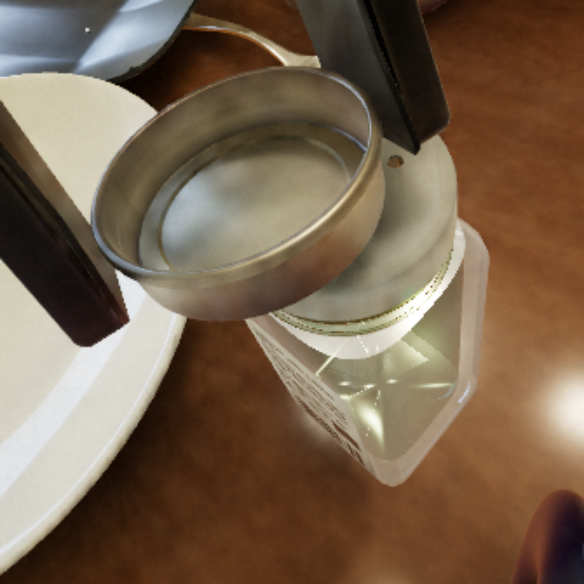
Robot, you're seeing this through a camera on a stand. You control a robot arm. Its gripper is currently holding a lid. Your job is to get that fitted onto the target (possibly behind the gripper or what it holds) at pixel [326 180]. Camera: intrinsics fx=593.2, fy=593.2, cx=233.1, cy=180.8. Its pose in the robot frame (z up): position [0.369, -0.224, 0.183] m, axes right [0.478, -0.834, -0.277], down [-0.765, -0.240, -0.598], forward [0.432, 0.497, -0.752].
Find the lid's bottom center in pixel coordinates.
(253, 209)

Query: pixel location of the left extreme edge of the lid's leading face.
(133, 256)

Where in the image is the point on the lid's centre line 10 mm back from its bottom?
(229, 162)

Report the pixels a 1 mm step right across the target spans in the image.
6.1

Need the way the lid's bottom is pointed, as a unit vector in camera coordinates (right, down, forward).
[0.36, 0.71, 0.61]

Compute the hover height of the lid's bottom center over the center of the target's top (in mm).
5.8 mm

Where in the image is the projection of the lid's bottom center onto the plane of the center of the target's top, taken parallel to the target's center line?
(262, 230)

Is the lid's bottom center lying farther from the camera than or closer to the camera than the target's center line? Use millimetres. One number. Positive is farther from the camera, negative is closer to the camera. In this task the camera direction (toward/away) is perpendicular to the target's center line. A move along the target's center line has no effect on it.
-5.3

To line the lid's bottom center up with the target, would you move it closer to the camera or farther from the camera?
Farther

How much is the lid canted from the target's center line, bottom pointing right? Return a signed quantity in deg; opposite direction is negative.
+3

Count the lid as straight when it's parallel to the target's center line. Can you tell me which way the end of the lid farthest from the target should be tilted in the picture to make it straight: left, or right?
Right

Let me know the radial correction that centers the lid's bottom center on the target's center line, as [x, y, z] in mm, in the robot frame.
[12.4, -5.9, 0.0]

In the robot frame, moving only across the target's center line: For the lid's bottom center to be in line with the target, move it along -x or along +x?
+x

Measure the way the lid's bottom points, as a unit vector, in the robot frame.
[-0.10, -0.17, -0.98]

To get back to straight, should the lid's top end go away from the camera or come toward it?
Toward

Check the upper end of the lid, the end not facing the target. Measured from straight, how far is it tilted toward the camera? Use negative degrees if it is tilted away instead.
-11°
